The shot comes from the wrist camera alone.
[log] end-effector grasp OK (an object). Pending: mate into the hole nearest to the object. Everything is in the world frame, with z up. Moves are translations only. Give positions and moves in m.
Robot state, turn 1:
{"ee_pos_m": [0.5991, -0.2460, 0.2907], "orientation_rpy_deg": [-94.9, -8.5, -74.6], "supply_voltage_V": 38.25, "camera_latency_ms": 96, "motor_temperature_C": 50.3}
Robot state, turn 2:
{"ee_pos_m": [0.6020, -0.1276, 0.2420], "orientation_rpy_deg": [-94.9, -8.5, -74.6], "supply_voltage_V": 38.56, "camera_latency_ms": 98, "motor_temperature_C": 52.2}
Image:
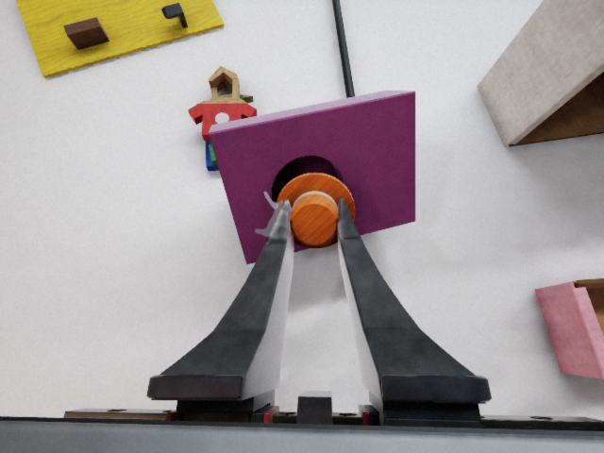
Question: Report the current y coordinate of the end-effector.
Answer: -0.1276
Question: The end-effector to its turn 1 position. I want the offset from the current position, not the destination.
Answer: [-0.0029, -0.1184, 0.0487]
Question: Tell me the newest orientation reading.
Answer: [-94.9, -8.5, -74.6]
